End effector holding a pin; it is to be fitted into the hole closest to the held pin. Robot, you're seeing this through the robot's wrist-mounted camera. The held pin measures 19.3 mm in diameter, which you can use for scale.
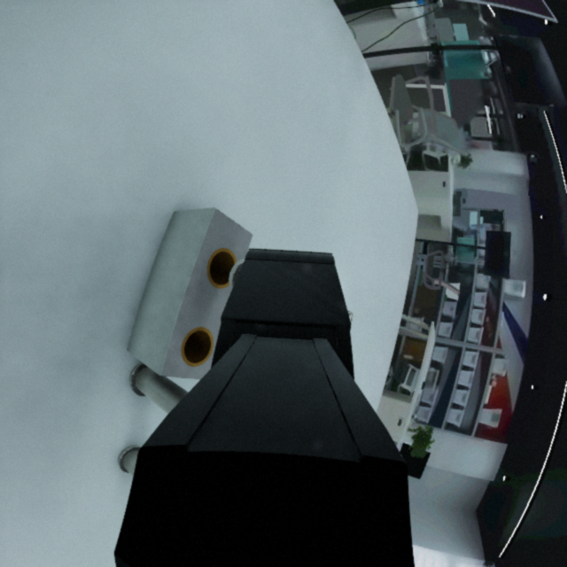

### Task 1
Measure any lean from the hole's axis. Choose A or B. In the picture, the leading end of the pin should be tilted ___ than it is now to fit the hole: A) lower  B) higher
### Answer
A
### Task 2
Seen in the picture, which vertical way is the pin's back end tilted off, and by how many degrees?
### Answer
Down, 13°
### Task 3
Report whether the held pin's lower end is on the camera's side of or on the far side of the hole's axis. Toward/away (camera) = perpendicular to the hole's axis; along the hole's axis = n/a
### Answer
Camera's side
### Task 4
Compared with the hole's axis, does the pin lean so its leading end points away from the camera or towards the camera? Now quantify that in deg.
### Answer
3° away
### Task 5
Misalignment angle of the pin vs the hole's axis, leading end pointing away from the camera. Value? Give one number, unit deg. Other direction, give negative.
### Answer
3
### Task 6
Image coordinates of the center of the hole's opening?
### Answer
(222, 268)
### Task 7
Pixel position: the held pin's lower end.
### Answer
(242, 275)
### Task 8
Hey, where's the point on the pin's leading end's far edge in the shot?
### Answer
(255, 277)
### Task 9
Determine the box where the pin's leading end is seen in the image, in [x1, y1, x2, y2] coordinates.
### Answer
[228, 257, 256, 291]
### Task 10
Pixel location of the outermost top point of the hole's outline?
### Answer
(225, 251)
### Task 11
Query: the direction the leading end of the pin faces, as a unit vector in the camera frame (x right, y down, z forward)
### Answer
[-0.73, -0.35, 0.59]
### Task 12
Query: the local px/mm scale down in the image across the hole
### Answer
1.6
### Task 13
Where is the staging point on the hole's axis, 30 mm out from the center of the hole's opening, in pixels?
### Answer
(260, 273)
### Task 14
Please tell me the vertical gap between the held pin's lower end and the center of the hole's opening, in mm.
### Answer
24.3
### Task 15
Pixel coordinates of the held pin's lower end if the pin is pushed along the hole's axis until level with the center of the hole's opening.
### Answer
(213, 270)
